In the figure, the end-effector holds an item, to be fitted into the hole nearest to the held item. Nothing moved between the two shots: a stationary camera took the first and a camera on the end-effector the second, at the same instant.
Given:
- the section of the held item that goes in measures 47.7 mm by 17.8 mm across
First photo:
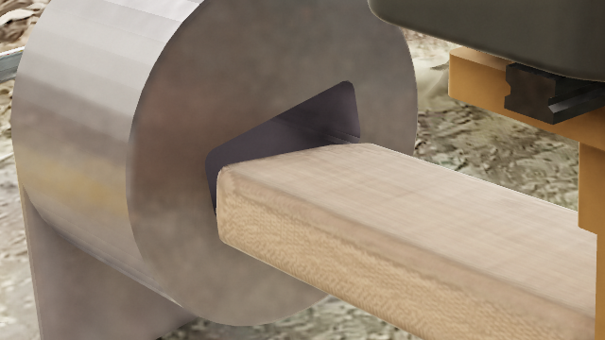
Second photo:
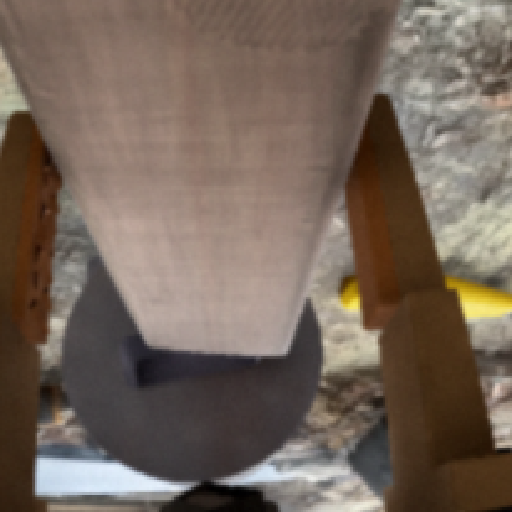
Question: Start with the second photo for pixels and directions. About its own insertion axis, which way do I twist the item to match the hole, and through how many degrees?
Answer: Counterclockwise, through 16 degrees.
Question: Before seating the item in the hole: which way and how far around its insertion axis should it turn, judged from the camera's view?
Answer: counterclockwise 16°
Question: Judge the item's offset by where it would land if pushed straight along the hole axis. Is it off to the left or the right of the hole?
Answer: right
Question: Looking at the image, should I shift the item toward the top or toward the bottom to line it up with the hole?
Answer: Shift it toward the bottom of the image.
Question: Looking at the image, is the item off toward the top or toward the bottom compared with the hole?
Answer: It's off toward the top of the image.
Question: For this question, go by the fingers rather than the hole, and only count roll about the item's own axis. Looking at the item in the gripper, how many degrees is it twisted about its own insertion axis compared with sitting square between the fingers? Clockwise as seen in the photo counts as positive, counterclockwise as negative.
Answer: 6°
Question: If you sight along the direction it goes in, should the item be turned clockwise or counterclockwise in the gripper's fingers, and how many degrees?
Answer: Counterclockwise, 6 degrees
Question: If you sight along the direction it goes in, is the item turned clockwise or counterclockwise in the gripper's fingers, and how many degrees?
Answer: Clockwise, 6 degrees
